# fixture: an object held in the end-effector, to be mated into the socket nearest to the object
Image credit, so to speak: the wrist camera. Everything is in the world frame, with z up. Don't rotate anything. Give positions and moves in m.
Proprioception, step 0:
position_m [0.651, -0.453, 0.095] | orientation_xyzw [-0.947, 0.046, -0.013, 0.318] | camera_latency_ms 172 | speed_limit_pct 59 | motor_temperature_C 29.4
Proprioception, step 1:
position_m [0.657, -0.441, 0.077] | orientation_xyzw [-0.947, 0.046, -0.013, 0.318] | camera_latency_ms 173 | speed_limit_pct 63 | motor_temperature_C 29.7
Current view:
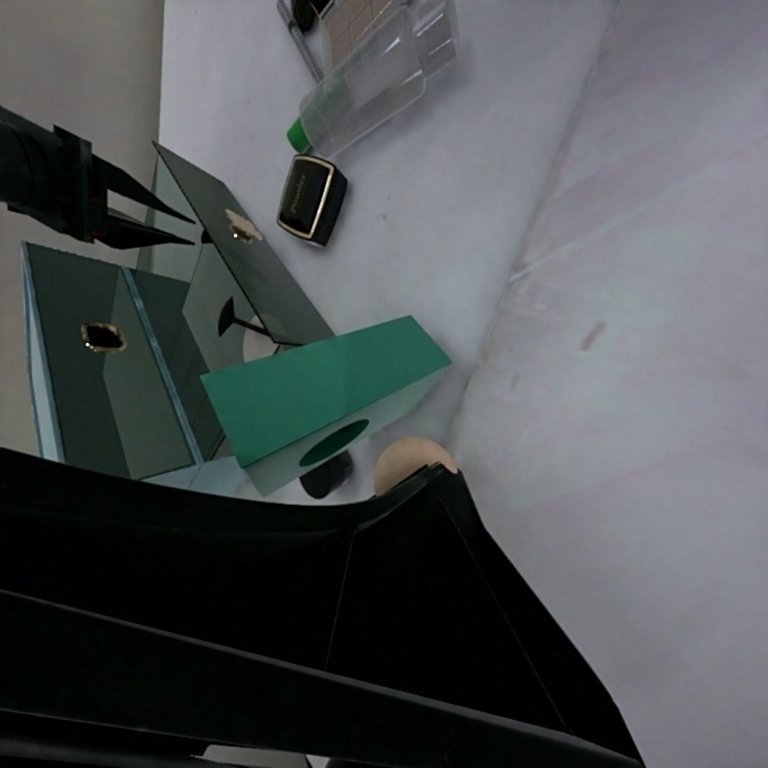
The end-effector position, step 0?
[0.651, -0.453, 0.095]
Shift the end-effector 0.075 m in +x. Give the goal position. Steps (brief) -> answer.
Now at [0.657, -0.441, 0.077]
Move by [0.075, 0.000, 0.000]
x: 0.657 + 0.075 = 0.732
y: -0.441 + 0.000 = -0.441
z: 0.077 + 0.000 = 0.077
=> [0.732, -0.441, 0.077]
